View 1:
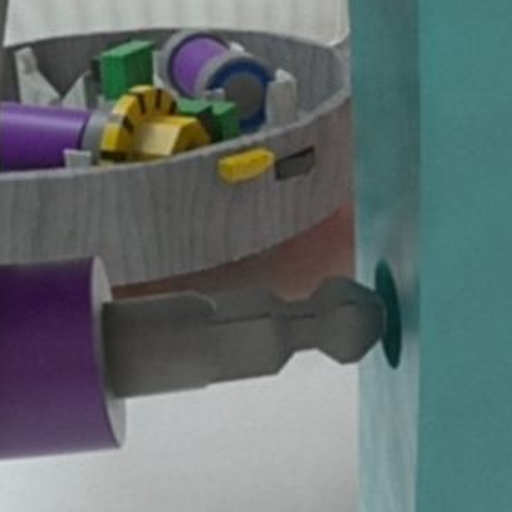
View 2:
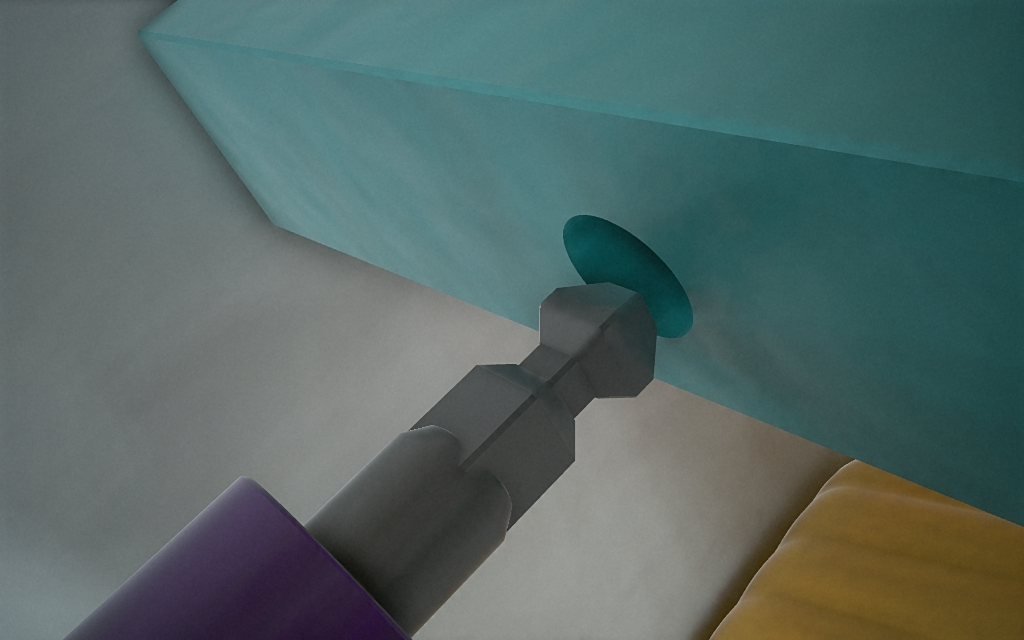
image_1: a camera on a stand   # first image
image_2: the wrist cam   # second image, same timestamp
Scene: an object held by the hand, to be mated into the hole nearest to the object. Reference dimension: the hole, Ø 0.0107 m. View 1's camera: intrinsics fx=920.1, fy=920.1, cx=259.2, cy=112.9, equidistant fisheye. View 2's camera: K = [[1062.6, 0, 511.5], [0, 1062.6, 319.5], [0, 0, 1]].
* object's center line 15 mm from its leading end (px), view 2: (473, 464)
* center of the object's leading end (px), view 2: (634, 303)
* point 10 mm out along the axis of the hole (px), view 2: (525, 385)

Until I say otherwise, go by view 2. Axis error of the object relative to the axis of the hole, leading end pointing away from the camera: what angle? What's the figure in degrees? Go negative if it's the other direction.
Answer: -1
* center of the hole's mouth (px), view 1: (387, 313)
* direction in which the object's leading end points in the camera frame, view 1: [0.99, -0.13, 0.08]
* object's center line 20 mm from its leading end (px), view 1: (164, 344)

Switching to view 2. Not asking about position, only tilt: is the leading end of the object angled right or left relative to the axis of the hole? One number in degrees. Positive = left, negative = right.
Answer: -2

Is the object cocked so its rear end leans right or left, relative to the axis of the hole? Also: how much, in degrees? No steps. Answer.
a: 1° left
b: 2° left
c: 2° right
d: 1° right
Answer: b

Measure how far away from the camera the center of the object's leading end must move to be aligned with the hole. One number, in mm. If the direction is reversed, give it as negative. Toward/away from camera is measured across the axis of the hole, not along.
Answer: -0.3

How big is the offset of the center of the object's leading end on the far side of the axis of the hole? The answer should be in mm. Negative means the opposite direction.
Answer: 0.3
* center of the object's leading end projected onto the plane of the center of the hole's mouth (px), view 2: (642, 295)
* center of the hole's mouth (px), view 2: (626, 278)
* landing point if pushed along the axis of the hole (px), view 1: (390, 311)
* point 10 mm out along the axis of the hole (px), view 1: (281, 326)
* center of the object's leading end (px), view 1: (382, 312)

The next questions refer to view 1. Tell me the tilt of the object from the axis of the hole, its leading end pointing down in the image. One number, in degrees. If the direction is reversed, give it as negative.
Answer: -2

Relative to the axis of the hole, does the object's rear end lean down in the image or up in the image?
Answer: down
